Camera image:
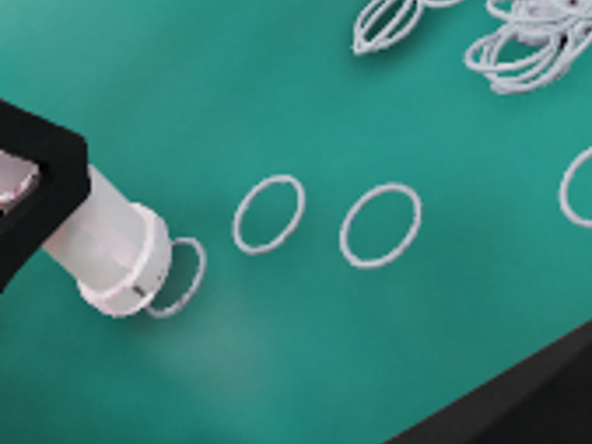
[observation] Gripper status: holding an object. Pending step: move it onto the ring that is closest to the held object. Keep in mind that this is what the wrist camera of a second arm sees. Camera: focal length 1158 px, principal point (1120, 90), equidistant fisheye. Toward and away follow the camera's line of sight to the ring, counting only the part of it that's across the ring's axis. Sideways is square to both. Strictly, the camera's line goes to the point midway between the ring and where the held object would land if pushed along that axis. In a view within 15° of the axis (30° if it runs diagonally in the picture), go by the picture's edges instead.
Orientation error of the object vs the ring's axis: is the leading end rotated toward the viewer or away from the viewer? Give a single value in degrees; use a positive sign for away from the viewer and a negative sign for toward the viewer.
0
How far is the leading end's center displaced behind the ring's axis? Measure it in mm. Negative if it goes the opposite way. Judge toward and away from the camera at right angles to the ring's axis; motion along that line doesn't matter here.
7.6
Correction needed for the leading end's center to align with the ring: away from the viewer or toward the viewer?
toward
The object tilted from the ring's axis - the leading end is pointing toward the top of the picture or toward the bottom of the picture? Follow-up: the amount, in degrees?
up, 1 degree
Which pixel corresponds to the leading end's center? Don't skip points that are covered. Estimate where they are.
(138, 272)
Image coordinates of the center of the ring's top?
(170, 275)
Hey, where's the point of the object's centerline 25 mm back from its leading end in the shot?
(79, 219)
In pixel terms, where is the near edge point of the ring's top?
(191, 293)
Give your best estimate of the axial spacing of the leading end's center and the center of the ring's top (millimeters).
4.0 mm
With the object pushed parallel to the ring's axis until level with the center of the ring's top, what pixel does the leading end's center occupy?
(146, 280)
